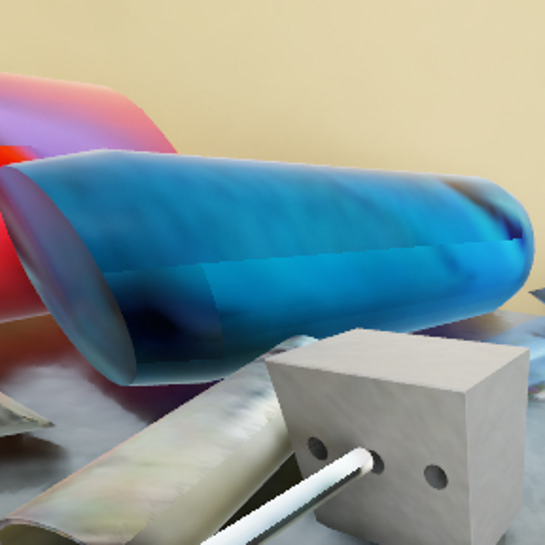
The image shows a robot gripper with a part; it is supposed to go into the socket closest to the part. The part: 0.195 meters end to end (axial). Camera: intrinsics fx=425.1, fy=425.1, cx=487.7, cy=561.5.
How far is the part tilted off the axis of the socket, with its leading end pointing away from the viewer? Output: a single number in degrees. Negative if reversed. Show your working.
If it were straight, the part would be seen about 49° from end-on
It's seen about 47° from end-on
Its rear end leans 49 - 47 = 2° toward the viewer, so its leading end points away from the viewer
Answer: 2
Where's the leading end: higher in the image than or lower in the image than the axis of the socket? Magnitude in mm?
2.4 mm higher
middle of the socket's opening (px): (373, 462)
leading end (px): (364, 458)
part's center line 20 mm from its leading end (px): (322, 486)
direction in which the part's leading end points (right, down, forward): [0.40, -0.57, 0.71]
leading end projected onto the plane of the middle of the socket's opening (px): (366, 457)
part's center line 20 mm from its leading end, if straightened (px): (321, 487)
